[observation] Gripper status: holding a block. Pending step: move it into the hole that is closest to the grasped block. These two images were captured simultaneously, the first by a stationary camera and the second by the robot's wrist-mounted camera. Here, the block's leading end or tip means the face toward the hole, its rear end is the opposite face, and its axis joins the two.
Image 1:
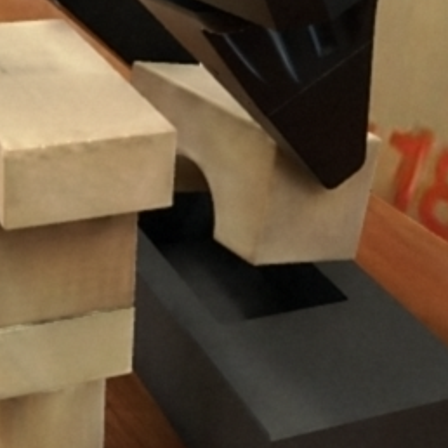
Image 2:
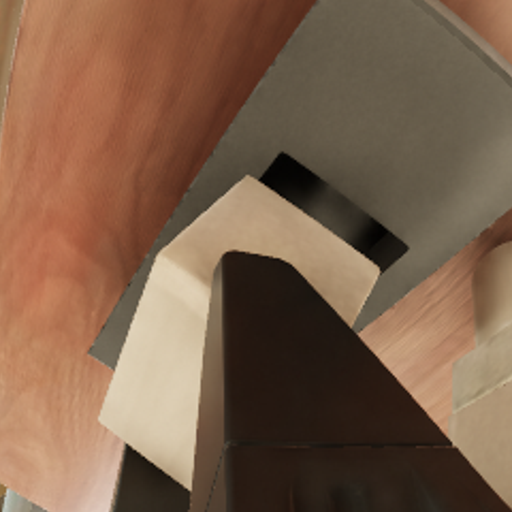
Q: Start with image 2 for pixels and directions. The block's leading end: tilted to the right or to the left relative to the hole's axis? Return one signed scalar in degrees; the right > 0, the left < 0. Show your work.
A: Leading end at (251, 314)
20 mm back along its center line: (204, 374)
If it were straight, that would be at (223, 382)
The difference has a component of 20.5 px to the left
At about 5.18 px/mm, that's 20.5 / 5.18 = 4.0 mm
Its rear end leans asin(4.0 / 20) = 12° that way, so its leading end points to the right
Final answer: 12

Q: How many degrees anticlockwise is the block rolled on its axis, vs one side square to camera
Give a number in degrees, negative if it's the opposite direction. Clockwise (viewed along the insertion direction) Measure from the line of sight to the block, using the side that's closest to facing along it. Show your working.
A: Across its leading end, its midline runs from (197, 274) to (306, 354)
Square to the camera, that would run from (198, 273) to (304, 355)
So it's rolled about 2° anticlockwise
Final answer: 2

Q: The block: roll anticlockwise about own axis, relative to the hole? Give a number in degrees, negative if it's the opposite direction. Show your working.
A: Across its leading end, its midline runs from (197, 274) to (306, 354)
Matched to the hole, that would run from (201, 269) to (301, 358)
So it's rolled about 8° anticlockwise
Final answer: 8
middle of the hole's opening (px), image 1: (224, 245)
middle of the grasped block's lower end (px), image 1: (227, 213)
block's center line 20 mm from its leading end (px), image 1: (244, 133)
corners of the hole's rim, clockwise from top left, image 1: (114, 198), (227, 182), (350, 299), (220, 325)
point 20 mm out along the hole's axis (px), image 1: (230, 169)
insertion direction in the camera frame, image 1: [-0.07, 0.93, 0.35]
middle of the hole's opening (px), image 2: (262, 290)
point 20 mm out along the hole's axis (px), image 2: (237, 352)
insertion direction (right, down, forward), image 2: [0.32, -0.66, 0.68]
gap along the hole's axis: 8.4 mm
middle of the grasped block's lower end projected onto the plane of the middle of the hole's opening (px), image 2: (261, 290)
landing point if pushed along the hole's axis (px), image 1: (225, 245)
